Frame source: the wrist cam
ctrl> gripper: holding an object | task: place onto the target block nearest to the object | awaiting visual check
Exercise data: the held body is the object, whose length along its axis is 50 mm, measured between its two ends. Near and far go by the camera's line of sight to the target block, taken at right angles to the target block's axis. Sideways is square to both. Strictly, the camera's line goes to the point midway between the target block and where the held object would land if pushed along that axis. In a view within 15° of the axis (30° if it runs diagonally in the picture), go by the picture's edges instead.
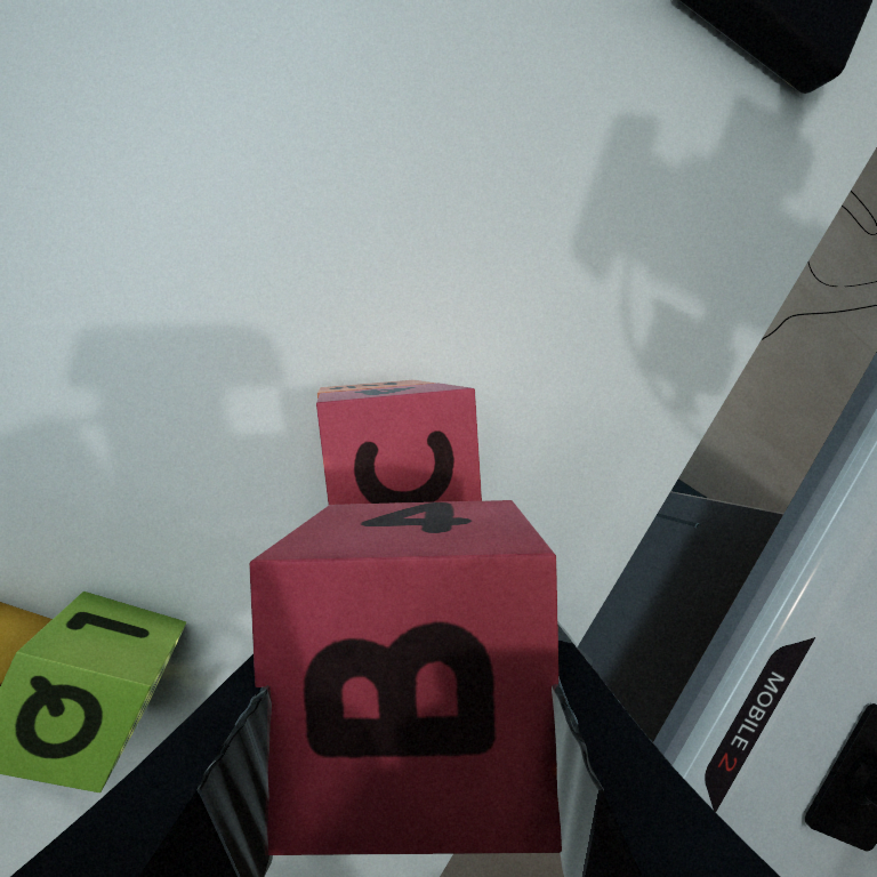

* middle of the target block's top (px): [405, 473]
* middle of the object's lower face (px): [423, 592]
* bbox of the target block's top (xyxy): [315, 387, 485, 560]
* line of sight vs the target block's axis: 16°
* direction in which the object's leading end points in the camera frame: [0.02, -0.04, 1.00]
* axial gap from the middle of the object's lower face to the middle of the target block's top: 26.0 mm
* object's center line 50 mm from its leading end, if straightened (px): [481, 733]
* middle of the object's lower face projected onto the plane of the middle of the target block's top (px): [407, 555]
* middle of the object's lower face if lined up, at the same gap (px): [421, 495]
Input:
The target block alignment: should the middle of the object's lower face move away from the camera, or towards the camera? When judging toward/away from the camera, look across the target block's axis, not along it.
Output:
towards
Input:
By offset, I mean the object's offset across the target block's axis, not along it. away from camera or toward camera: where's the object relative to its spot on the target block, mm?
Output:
away from camera, 25.0 mm
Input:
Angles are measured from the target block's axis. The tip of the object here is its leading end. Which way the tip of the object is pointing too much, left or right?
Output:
It points too much to the right.
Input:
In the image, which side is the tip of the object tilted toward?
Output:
Right
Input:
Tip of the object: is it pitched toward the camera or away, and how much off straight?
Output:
Away, 12°
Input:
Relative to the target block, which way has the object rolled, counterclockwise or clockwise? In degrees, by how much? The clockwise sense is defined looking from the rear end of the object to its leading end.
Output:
clockwise, 3°
